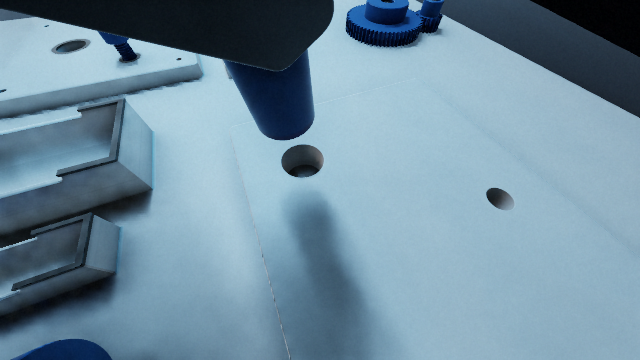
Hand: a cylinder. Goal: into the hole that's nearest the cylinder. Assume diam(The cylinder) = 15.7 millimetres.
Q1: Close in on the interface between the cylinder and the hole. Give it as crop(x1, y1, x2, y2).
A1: crop(140, 60, 400, 320)
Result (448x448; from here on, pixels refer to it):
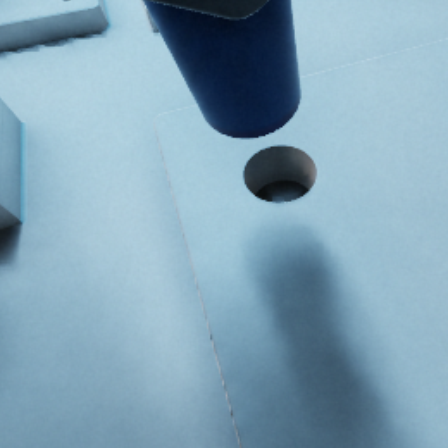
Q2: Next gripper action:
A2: Tilt the cylinder's upper end 5° right and 10° to the far side, pivoting on its bottom. Shift the cylinder 4 mm right and 7 mm to the far side. Then guide it straight in.
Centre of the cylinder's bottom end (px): (251, 98)
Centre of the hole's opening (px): (280, 172)
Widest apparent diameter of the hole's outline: 73 px
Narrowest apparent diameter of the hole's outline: 56 px
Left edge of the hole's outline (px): (243, 176)
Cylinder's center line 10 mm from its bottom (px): (235, 46)
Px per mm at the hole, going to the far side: 3.4
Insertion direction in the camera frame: [-0.01, 0.55, 0.83]
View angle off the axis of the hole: 39°
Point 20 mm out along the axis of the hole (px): (273, 103)
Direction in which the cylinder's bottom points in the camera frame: [0.05, 0.39, 0.92]
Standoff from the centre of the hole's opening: 27 mm
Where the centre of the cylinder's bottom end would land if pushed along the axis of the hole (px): (267, 198)
